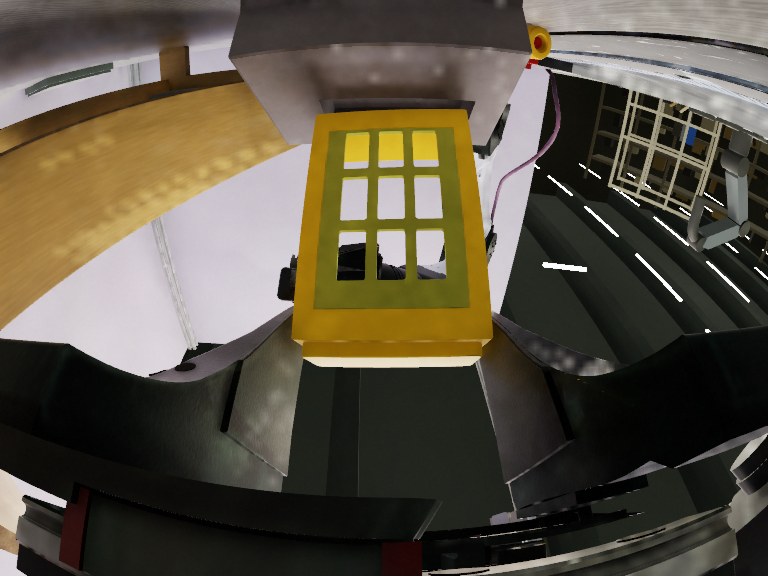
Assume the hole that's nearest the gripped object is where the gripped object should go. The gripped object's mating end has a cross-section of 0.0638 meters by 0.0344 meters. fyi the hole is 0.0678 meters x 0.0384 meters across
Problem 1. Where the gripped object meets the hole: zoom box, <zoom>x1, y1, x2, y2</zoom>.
<zoom>130, 0, 600, 470</zoom>
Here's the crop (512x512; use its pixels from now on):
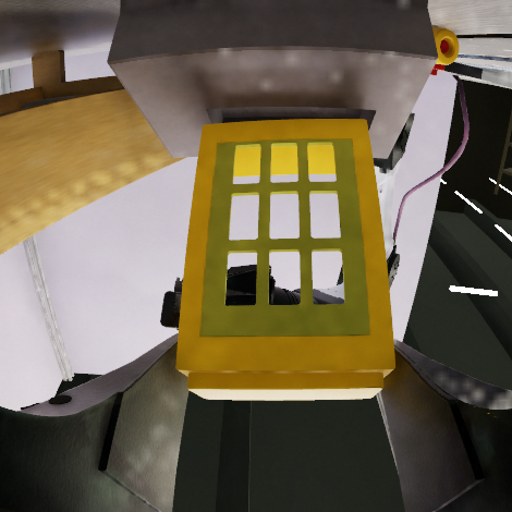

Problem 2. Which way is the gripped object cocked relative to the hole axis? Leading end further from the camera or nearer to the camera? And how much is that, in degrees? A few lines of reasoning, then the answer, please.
If it were straight, the gripped object would be seen about 64° from end-on
It's seen about 49° from end-on
Its rear end leans 64 - 49 = 15° nearer to the camera, so its leading end points further from the camera
Answer: 15 degrees further

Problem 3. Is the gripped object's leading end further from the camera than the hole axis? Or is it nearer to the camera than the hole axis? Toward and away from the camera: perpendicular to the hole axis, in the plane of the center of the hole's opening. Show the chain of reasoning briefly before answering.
Leading end at [285, 147], hole at [290, 129]
Gap along the axis ≈ 11.0 mm
Pushed straight in, it lands at [286, 125]
Its miss has a component of 4.4 px nearer to the camera
Scale that way ≈ 1.1 px/mm
Offset = 4.4 / 1.1 = 4.0 mm
Answer: Nearer

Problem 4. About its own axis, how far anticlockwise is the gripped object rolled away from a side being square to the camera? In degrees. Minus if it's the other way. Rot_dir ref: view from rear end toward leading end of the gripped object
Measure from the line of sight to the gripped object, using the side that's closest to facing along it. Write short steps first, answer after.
Across its leading end, its midline runs from [210, 151] to [362, 147]
Square to the camera, that would run from [209, 149] to [361, 149]
So it's rolled about 3° anticlockwise
Answer: 3

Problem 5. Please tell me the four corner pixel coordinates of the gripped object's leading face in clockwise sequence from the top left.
[201, 124], [366, 118], [358, 171], [217, 175]

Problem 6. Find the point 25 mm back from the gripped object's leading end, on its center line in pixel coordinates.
[285, 196]

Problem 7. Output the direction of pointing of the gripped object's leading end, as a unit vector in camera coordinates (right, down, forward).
[0.01, -0.95, 0.31]

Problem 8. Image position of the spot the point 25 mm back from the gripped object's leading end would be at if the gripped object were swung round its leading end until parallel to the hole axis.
[284, 203]

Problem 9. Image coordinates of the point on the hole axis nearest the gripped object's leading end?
[290, 151]

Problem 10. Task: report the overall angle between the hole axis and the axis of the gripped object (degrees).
15
